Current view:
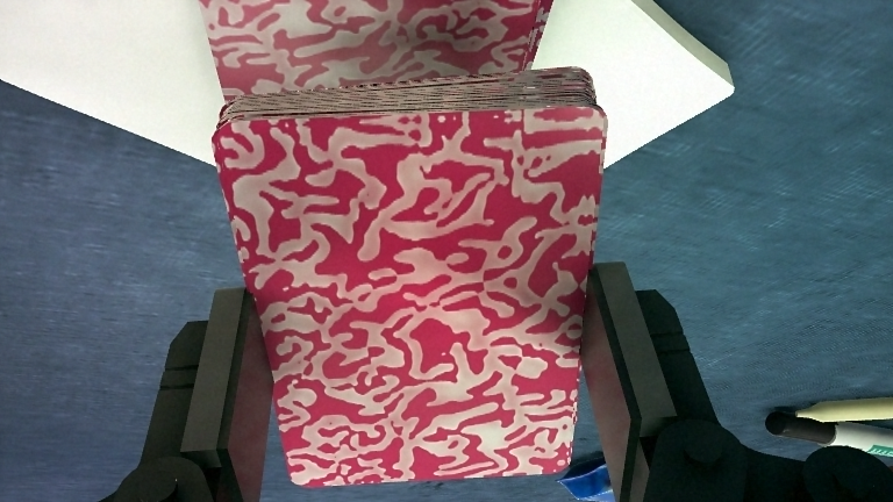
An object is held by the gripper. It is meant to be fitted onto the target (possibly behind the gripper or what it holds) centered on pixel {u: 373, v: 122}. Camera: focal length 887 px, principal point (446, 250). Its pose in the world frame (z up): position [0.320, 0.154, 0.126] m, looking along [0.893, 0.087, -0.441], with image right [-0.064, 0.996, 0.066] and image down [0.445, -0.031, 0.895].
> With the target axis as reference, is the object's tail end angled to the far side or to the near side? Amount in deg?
near side, 24.5 degrees
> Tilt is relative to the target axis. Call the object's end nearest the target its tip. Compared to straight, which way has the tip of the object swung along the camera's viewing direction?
Away from the camera
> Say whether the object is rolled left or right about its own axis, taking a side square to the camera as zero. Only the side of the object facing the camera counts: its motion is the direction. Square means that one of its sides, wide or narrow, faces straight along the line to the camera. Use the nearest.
left
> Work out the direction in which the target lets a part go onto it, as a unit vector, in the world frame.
[0.00, 0.00, -1.00]
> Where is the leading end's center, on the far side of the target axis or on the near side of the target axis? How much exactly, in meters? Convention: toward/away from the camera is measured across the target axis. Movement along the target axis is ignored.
near side, 0.0005 m
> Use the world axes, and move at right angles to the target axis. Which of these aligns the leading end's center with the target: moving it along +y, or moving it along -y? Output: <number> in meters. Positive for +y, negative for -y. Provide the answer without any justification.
-0.0086
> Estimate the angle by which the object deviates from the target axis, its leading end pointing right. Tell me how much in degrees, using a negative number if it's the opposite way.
1.1
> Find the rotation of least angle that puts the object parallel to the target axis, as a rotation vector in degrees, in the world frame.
[-2, 24, 0]
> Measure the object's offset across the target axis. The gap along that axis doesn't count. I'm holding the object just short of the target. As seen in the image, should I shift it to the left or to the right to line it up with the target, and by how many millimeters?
To the left, 8.6 mm
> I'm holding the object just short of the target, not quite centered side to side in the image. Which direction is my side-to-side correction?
Leftward.
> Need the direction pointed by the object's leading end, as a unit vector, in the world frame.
[0.41, 0.04, -0.91]
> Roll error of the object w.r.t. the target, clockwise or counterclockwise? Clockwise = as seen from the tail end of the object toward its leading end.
counterclockwise
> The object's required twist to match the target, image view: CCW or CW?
CW
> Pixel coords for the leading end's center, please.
(426, 290)
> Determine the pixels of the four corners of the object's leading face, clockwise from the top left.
(216, 93), (594, 63), (576, 430), (307, 451)
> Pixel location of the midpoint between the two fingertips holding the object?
(424, 322)
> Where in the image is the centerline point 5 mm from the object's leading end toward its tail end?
(427, 308)
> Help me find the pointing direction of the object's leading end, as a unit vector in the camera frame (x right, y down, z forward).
[-0.05, -0.63, 0.77]
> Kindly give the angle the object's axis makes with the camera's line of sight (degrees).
41.7 degrees
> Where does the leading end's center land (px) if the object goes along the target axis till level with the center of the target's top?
(416, 119)
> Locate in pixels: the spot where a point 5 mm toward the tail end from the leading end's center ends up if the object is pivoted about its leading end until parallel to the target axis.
(428, 315)
